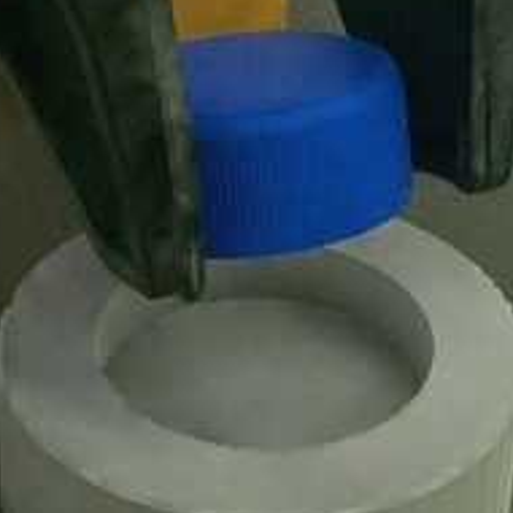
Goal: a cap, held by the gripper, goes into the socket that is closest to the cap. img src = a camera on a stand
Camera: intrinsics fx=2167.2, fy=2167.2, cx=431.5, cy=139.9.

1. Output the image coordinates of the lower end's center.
(258, 198)
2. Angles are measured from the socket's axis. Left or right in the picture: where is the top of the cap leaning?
Left
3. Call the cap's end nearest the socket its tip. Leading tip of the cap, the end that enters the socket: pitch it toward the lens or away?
Away
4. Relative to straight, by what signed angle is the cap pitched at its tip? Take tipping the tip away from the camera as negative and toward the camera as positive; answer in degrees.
+14°
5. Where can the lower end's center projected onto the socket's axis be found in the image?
(271, 211)
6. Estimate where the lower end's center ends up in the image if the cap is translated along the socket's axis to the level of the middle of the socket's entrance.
(252, 324)
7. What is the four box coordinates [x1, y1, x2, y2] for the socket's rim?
[94, 239, 433, 449]
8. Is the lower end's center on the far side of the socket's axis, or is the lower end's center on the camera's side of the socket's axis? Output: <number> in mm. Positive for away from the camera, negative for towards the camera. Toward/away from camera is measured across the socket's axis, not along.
2.1
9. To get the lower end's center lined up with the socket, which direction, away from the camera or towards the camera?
towards
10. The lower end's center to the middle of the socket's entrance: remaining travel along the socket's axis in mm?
15.8 mm
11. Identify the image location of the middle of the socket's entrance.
(265, 337)
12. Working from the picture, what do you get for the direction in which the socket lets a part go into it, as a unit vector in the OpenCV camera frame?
[-0.08, 0.84, 0.54]
